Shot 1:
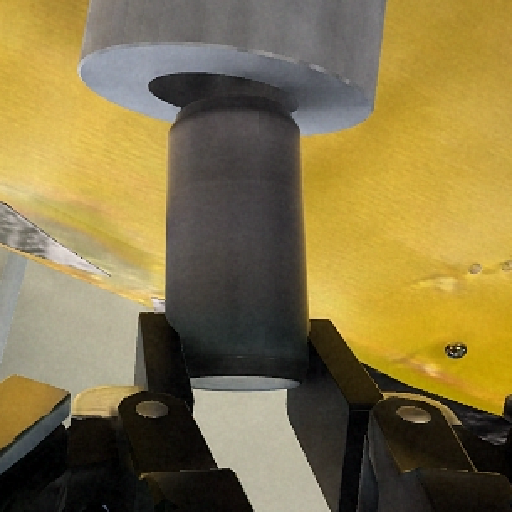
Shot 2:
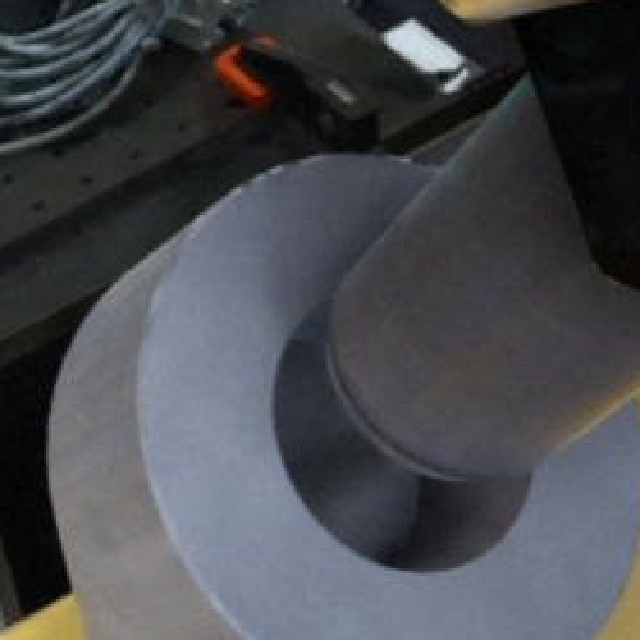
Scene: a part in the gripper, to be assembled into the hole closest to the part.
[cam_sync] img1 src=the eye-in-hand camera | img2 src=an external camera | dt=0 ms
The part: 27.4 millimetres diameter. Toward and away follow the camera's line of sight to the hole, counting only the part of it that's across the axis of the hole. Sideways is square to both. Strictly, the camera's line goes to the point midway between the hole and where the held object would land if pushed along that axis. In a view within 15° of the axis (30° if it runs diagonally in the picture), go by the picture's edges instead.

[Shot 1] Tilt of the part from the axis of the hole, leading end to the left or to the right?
left

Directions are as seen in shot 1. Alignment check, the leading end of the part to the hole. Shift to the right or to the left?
left

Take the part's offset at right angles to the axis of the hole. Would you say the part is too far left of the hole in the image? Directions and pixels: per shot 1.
No

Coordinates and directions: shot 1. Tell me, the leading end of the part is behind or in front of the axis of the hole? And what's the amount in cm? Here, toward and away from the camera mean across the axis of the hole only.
in front, 0.2 cm

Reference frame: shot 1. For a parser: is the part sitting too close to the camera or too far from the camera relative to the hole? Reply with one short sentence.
It is too close to the camera.

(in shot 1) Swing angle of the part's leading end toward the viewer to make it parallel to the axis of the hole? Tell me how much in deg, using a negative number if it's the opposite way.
10.3
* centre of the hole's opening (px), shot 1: [222, 97]
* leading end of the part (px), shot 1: [233, 119]
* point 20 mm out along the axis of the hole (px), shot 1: [209, 189]
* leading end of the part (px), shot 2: [431, 378]
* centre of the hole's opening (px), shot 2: [406, 424]
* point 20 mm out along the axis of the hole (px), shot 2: [528, 374]
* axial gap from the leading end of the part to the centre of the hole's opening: 0.5 cm
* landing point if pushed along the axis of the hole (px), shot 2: [403, 390]
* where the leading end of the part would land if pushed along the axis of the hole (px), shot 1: [236, 96]

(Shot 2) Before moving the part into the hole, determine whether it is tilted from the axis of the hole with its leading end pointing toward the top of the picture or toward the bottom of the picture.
down

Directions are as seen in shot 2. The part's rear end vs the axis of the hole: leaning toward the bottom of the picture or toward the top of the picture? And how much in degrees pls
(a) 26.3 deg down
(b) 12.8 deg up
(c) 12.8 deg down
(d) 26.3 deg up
b
